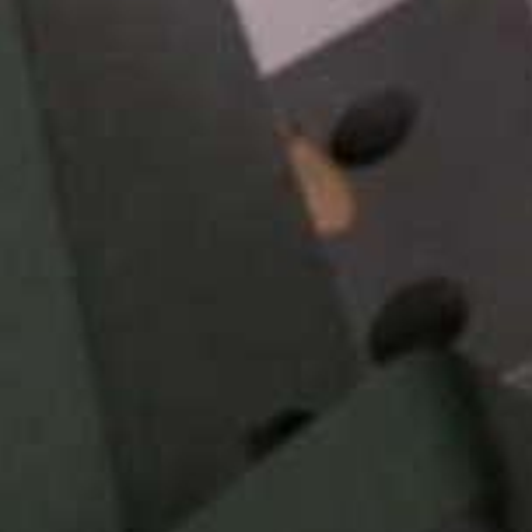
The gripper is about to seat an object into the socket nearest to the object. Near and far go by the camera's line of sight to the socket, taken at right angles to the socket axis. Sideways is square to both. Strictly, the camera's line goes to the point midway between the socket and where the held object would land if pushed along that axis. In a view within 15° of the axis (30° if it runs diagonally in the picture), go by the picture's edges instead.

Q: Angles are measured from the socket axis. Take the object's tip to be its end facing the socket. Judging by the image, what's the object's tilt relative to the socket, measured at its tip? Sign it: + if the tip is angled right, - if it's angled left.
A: 7°
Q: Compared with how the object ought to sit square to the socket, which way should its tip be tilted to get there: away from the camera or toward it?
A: Away from the camera
